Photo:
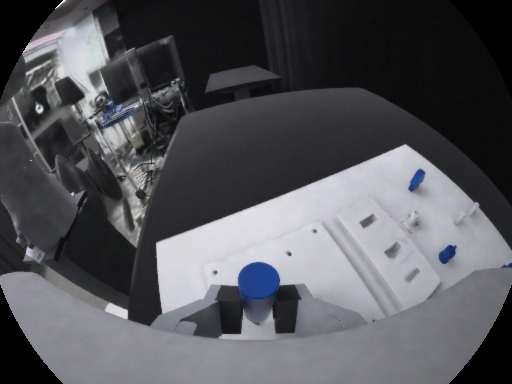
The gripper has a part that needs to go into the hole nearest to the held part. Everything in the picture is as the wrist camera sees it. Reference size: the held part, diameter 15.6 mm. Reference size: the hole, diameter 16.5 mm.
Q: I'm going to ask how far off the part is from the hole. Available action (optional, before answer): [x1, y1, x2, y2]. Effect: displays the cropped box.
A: [190, 240, 290, 340]
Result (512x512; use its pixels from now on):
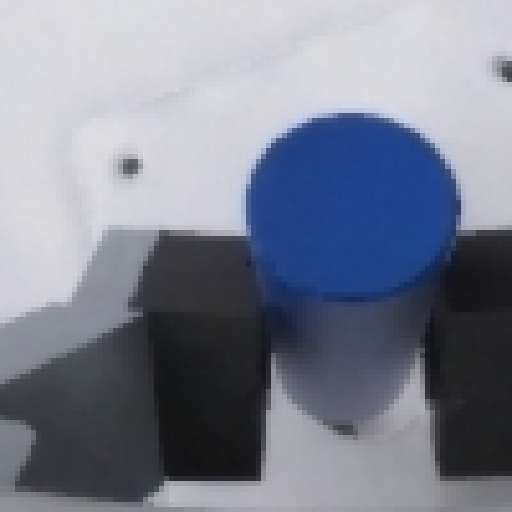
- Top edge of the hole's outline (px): (365, 325)
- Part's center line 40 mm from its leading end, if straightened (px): (272, 287)

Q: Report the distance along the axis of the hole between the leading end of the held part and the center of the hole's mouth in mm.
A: Unclear when looking along the axis: roughly 10 to 25 mm. A side view would help.
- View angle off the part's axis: 14.0°
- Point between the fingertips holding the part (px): (346, 291)

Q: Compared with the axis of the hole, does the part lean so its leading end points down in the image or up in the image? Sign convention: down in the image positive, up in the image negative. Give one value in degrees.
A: 5.2
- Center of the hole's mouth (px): (365, 381)
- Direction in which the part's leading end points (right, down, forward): [-0.01, 0.77, 0.64]
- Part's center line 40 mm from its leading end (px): (350, 245)
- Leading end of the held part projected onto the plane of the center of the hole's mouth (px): (366, 385)
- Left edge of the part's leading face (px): (275, 360)
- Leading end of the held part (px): (343, 362)
